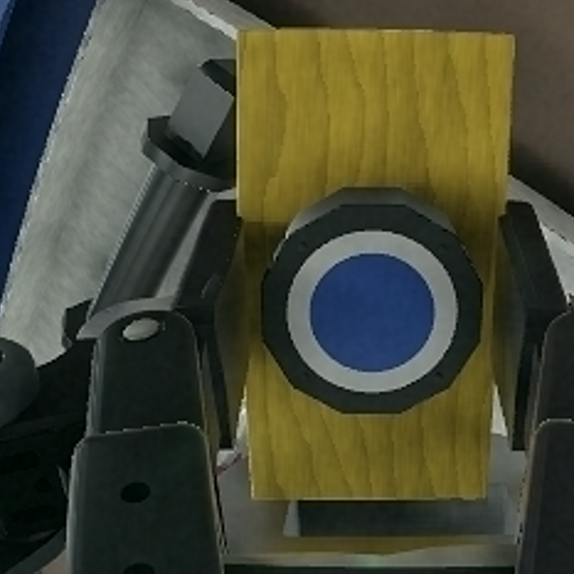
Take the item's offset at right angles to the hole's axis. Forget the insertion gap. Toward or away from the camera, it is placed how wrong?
Too far away from the camera

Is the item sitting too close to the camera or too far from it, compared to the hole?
Too far

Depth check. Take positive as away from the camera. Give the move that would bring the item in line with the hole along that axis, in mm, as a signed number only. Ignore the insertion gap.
-1.9

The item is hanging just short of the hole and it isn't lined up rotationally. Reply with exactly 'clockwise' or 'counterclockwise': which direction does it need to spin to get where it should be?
clockwise

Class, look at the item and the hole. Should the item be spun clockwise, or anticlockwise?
clockwise

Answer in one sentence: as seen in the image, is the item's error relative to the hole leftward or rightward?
Its error is leftward.
